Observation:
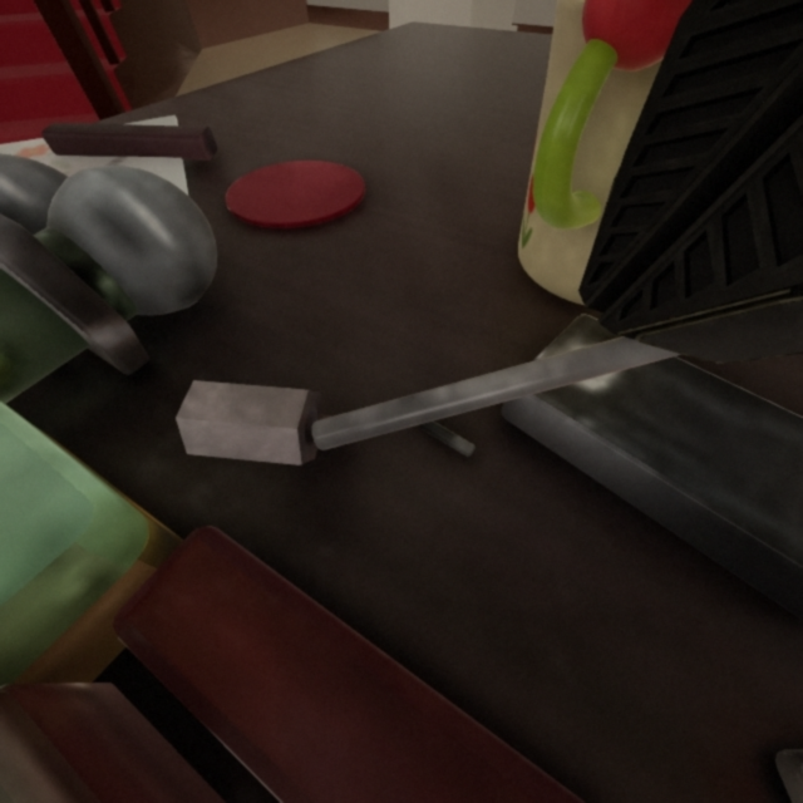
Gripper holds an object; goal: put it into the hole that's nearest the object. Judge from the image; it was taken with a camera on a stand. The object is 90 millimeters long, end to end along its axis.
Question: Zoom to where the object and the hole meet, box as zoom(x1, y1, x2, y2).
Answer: zoom(300, 350, 490, 540)
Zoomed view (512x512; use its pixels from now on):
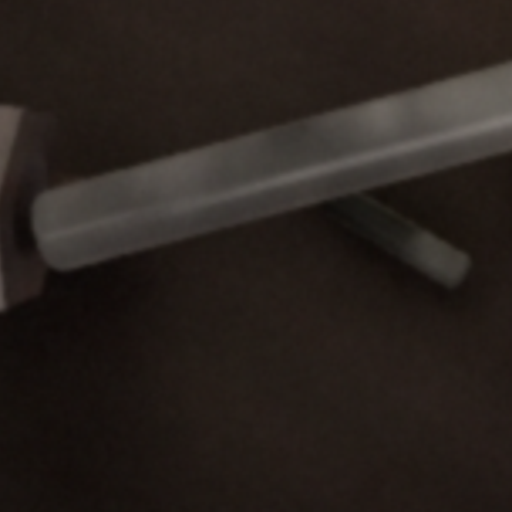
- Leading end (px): (44, 233)
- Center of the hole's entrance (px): (32, 206)
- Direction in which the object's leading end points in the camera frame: [-0.96, 0.26, 0.09]
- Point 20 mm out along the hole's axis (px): (273, 228)
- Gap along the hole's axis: 1.8 mm
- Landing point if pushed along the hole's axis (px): (23, 231)
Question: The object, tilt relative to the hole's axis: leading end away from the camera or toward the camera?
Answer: Away
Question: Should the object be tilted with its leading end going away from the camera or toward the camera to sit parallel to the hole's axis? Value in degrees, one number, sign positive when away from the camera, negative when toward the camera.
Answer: -3
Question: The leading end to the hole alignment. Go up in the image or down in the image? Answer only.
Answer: Up
